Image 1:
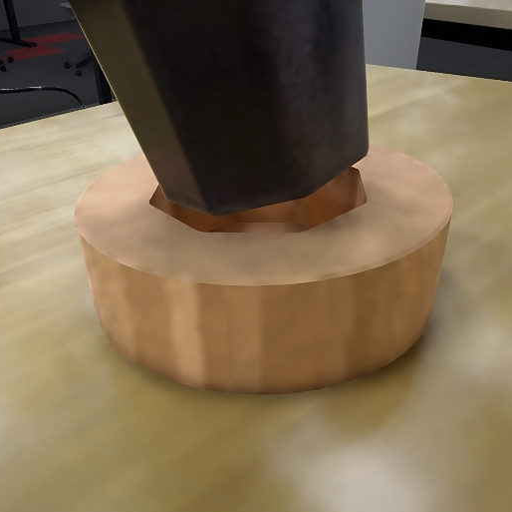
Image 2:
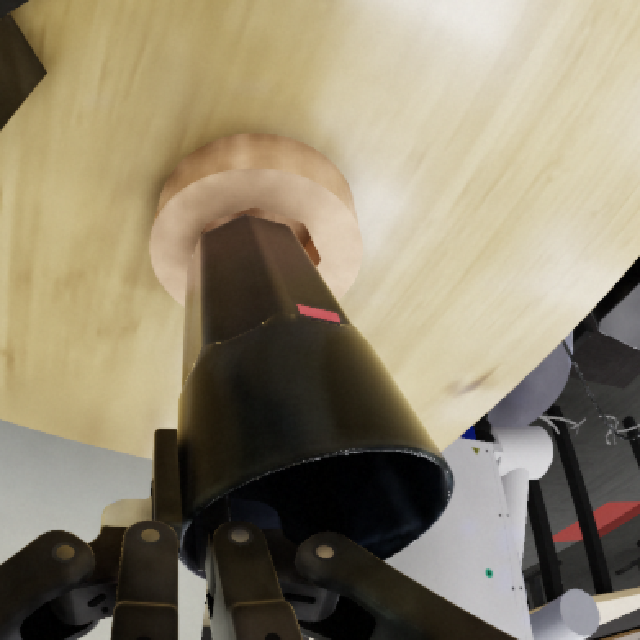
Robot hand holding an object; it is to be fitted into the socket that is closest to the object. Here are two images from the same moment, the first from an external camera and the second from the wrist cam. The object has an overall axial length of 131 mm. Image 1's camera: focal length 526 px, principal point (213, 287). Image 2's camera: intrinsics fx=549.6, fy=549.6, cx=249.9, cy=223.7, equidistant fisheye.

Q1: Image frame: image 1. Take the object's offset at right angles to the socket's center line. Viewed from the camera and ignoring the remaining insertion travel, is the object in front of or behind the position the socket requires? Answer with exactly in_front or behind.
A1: in_front
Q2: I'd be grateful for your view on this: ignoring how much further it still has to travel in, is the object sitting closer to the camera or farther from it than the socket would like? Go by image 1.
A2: closer
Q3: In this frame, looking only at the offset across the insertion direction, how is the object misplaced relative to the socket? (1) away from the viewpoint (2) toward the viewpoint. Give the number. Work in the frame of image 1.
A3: 2
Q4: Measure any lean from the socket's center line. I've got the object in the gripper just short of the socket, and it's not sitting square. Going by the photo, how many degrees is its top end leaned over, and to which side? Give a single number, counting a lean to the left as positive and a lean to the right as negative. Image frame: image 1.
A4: 13°
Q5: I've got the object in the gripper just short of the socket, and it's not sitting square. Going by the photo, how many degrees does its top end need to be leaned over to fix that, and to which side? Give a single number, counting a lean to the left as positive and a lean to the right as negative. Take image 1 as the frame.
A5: -13°
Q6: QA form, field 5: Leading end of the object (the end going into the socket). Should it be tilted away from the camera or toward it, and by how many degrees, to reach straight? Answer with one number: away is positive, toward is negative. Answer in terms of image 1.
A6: -3°
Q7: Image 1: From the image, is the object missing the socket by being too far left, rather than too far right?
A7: No
